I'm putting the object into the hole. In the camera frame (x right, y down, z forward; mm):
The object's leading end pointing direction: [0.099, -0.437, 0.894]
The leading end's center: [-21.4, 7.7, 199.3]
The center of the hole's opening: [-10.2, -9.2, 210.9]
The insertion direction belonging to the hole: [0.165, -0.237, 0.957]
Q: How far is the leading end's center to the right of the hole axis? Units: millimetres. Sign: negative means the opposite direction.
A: -8.5
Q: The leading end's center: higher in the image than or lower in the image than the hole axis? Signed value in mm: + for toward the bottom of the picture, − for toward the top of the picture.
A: 13.7
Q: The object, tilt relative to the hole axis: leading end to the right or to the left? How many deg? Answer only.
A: 4° left
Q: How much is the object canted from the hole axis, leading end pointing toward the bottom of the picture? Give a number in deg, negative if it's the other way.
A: -12
